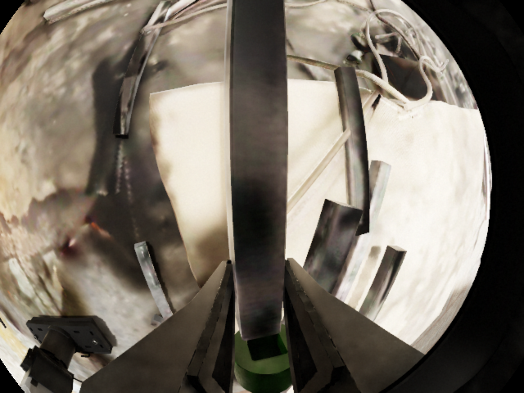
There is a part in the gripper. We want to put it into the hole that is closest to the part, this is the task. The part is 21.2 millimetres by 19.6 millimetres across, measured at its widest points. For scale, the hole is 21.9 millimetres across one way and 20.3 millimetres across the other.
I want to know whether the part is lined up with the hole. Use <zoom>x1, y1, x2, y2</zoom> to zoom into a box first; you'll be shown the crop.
<zoom>160, 213, 340, 393</zoom>
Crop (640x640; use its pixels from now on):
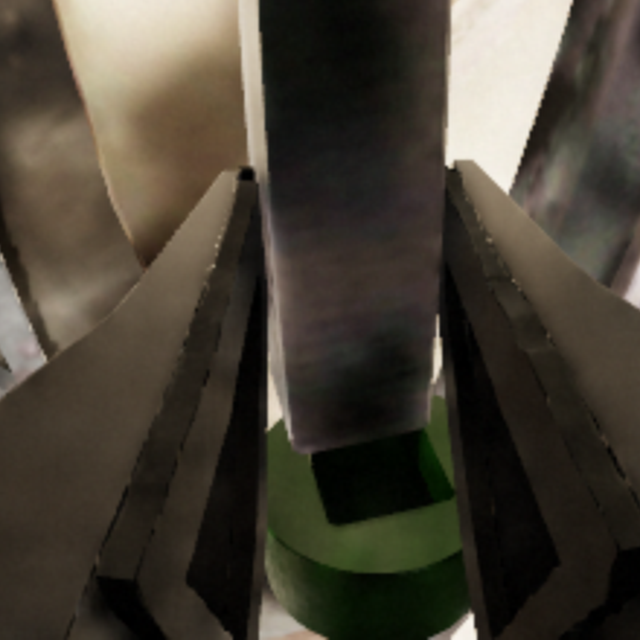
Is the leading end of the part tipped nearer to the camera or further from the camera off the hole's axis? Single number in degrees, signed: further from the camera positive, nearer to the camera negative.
1
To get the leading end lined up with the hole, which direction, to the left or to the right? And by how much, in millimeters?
right, 5 mm
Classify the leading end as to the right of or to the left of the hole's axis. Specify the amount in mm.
left, 5 mm
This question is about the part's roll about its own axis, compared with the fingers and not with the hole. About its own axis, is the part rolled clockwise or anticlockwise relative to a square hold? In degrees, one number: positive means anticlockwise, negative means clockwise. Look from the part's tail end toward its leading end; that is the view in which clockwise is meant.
14
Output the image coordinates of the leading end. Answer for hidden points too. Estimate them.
[347, 397]
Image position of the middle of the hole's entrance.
[377, 470]
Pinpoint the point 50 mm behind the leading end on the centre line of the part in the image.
[340, 127]
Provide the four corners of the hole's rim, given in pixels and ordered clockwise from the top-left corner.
[304, 441], [419, 418], [457, 498], [329, 527]
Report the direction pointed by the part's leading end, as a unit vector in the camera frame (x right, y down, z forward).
[0.01, 0.97, 0.24]
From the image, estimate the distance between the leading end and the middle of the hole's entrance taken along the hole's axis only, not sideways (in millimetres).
21 mm
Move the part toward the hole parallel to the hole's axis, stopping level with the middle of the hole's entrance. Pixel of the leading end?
[350, 472]
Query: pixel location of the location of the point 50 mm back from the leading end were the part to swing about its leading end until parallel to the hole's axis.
[337, 124]
